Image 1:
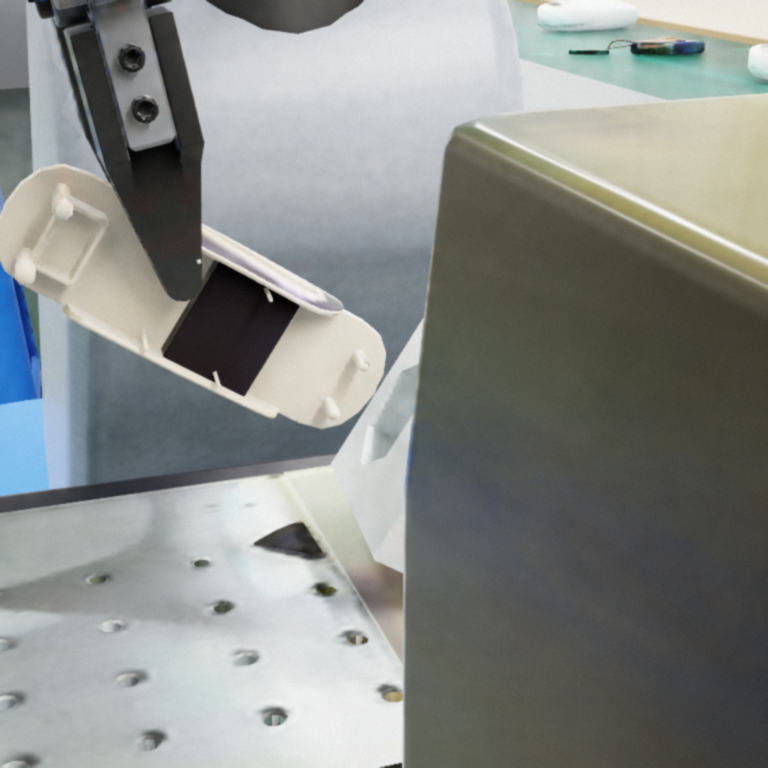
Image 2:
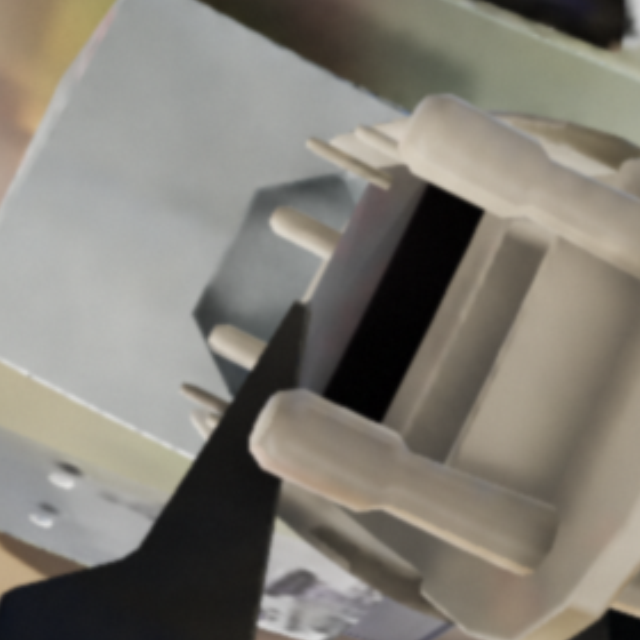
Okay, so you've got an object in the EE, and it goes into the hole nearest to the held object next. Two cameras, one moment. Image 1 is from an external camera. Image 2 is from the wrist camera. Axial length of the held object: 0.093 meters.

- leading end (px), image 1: (372, 393)
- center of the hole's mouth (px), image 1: (393, 413)
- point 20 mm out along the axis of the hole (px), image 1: (322, 377)
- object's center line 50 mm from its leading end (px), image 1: (186, 296)
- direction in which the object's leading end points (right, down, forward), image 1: [0.82, 0.43, 0.38]
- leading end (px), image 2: (308, 309)
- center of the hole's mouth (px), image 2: (300, 289)
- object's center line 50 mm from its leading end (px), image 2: (437, 351)
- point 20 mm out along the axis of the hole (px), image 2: (337, 298)
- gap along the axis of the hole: 7 mm
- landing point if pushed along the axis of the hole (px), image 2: (296, 306)
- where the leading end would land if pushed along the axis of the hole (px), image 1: (397, 405)
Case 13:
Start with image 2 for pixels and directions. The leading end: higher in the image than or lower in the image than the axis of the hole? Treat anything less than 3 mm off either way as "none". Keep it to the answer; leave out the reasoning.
none
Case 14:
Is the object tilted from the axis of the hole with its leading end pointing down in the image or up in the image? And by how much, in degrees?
up, 0.4 degrees
